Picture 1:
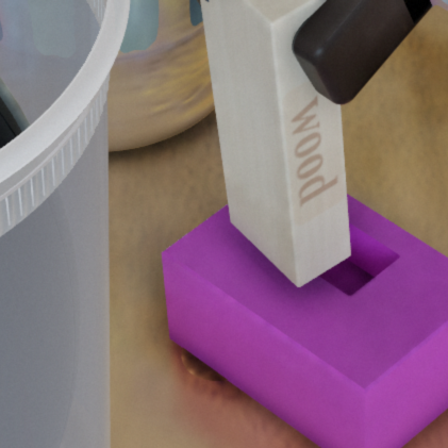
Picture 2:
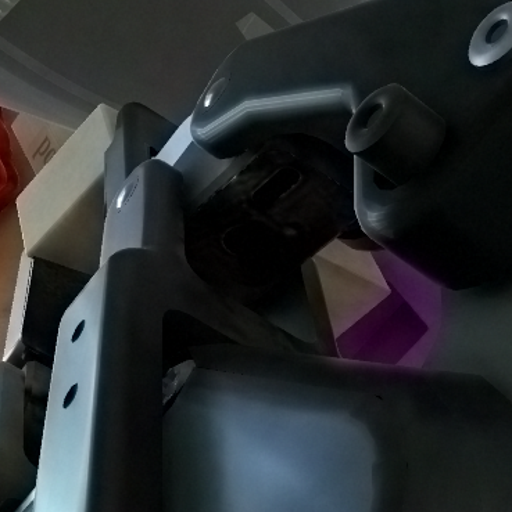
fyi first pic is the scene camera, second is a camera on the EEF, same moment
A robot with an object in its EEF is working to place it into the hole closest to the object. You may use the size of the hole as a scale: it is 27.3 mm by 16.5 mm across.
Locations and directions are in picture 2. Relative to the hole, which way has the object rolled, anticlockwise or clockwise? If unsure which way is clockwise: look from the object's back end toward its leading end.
clockwise

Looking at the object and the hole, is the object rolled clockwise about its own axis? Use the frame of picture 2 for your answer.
yes

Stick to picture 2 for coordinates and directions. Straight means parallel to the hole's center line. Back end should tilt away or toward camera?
toward

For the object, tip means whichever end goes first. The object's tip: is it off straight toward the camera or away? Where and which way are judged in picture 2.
Toward, by 4.0°.

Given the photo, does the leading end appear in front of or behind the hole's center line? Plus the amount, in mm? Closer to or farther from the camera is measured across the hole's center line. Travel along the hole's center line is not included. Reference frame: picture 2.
behind, 6.8 mm

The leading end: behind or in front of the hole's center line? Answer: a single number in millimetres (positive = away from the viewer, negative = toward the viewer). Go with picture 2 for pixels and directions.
+6.8

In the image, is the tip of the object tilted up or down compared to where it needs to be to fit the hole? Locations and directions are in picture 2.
down

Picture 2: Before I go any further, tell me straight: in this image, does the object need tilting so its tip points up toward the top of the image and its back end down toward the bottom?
Yes
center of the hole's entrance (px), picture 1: [329, 246]
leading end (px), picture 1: [290, 239]
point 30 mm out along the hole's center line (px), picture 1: [328, 145]
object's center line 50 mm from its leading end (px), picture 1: [272, 71]
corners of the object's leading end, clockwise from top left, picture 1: [229, 222], [282, 190], [352, 256], [298, 289]
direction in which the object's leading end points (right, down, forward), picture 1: [0.11, 0.60, 0.79]
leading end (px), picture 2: [337, 303]
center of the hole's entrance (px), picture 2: [366, 347]
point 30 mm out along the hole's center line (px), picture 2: [286, 319]
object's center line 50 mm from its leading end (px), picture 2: [174, 229]
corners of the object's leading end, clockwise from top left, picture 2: [286, 312], [366, 244], [393, 293], [308, 362]
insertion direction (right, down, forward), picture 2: [0.67, 0.29, 0.68]
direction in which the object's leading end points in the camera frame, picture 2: [0.71, 0.33, 0.63]
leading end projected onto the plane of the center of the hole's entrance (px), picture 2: [354, 310]
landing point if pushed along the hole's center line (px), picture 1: [291, 261]

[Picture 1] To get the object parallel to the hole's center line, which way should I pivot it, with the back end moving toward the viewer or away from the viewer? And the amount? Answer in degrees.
away, 3.3°

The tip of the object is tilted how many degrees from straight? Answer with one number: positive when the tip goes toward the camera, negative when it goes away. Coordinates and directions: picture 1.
-3.3°

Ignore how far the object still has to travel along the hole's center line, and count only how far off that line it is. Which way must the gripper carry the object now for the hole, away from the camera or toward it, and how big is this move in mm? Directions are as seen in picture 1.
Away from the camera, 4.3 mm.
